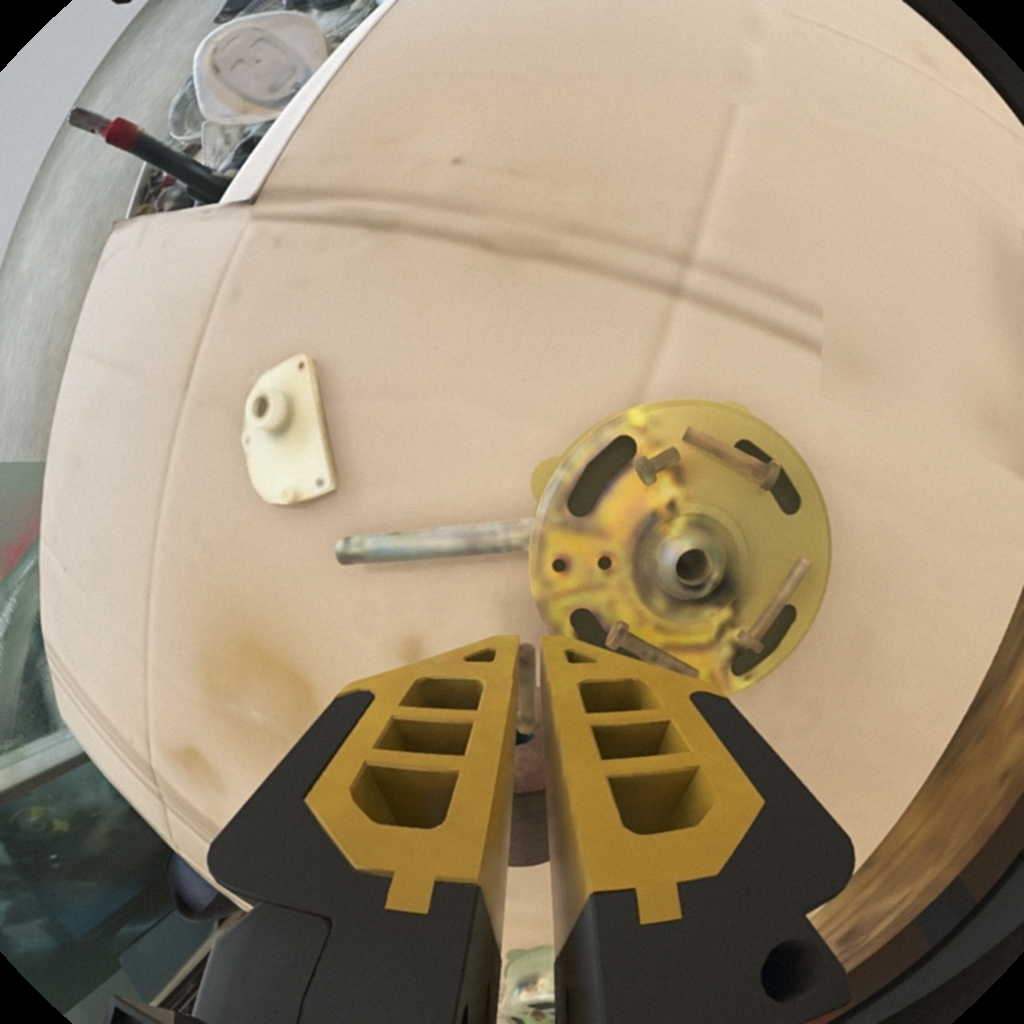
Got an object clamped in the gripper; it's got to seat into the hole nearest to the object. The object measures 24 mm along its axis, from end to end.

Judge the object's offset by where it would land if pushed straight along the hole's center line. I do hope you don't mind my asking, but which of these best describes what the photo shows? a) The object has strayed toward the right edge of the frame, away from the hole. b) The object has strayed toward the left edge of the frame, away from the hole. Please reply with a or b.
a
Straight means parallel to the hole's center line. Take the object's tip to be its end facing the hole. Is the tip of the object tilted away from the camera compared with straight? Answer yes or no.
yes
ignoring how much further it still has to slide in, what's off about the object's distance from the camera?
it's too close
